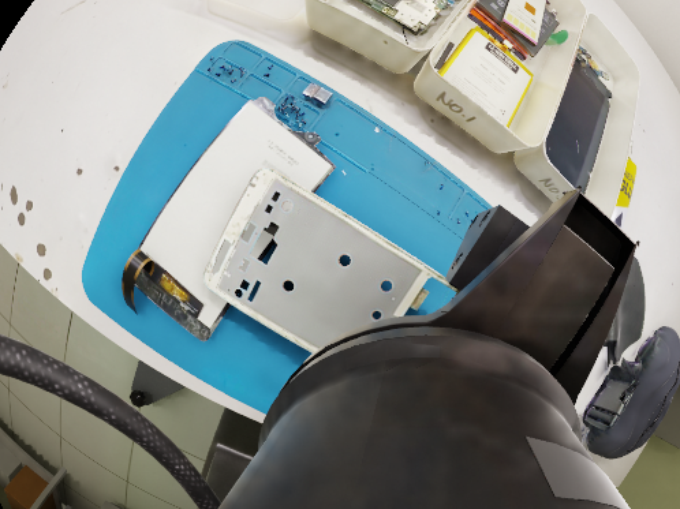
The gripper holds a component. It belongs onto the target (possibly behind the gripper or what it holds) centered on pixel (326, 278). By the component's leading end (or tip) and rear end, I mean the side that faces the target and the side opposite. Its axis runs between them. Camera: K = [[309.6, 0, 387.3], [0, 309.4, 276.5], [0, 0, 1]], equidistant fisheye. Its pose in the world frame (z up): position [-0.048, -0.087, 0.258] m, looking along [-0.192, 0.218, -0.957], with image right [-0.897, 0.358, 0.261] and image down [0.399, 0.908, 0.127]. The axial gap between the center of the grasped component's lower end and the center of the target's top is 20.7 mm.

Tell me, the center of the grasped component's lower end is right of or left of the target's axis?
right
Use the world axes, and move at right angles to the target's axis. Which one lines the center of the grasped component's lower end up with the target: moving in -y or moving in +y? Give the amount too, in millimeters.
-y, 9 mm
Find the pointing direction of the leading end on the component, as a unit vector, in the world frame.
[-0.18, -0.02, -0.98]
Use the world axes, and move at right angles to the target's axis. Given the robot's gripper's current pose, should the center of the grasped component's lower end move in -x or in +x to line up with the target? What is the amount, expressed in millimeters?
+x, 5 mm
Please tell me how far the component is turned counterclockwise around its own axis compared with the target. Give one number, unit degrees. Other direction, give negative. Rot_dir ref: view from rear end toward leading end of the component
+1
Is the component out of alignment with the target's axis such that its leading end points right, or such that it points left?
right
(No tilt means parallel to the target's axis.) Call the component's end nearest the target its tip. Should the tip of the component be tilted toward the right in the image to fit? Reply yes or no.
no
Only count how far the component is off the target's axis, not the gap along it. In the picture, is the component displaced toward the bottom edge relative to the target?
Yes
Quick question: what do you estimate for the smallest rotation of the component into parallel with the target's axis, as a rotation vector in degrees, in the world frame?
[1, -10, 0]
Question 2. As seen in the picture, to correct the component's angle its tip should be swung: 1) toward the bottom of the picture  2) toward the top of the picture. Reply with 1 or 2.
1
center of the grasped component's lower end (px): (344, 294)
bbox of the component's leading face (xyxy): [202, 163, 487, 400]
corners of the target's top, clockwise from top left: (227, 31), (558, 267), (427, 473), (75, 290)
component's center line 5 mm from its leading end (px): (343, 297)
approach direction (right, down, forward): [-0.26, -0.13, 0.96]
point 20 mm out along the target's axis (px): (328, 283)
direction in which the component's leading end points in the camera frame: [-0.10, -0.22, 0.97]
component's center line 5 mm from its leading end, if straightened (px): (345, 296)
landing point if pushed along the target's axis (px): (339, 288)
